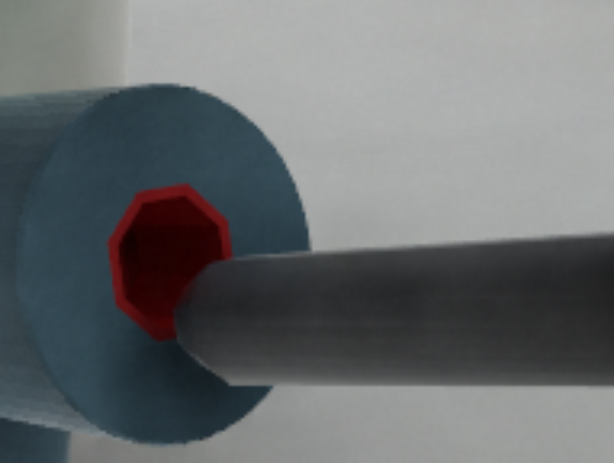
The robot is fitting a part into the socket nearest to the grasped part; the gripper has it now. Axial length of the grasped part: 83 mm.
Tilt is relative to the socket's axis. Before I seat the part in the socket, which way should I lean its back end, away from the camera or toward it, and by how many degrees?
Toward the camera, by 7 degrees.

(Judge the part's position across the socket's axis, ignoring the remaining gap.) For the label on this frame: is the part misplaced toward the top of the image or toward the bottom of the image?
Bottom

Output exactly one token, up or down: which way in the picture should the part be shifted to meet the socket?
up

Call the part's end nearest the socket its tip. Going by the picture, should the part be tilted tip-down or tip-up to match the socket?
tip-up

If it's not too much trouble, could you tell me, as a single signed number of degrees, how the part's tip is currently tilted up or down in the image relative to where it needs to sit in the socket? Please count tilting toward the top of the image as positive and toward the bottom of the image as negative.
-4°

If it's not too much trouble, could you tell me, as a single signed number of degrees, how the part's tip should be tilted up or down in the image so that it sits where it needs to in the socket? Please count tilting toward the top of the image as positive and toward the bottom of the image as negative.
+4°
